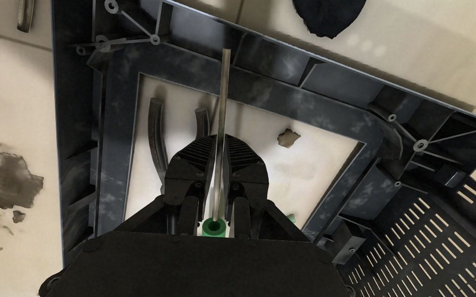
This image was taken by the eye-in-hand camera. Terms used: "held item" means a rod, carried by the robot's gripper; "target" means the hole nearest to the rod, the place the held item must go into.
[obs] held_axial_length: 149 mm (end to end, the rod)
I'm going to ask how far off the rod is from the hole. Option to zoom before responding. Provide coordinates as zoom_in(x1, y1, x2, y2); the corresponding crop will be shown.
zoom_in(170, 170, 270, 270)
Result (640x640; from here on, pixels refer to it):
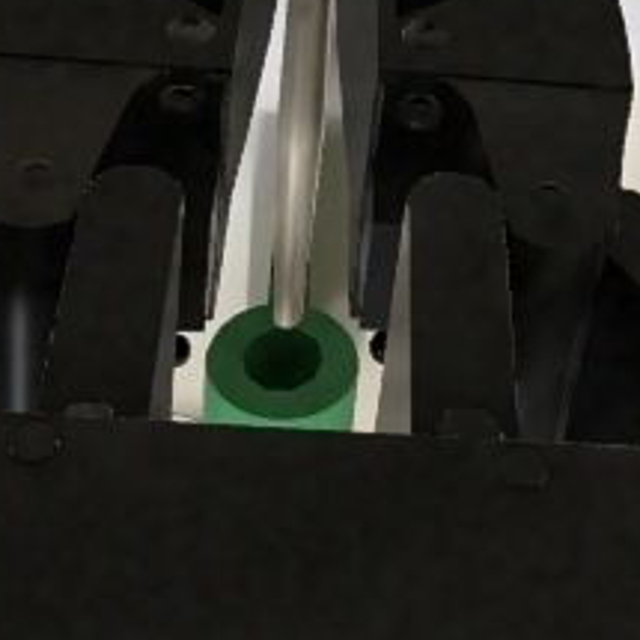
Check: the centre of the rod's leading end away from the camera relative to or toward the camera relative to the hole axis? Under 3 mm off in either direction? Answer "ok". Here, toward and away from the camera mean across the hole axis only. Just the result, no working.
away
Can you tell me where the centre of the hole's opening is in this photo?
(282, 358)
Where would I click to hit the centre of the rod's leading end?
(287, 317)
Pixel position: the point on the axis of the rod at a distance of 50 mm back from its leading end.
(306, 40)
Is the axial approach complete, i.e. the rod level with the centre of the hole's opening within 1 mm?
yes
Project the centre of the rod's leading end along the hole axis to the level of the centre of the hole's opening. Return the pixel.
(287, 320)
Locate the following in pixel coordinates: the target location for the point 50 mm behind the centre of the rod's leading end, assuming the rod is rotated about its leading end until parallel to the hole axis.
(309, 40)
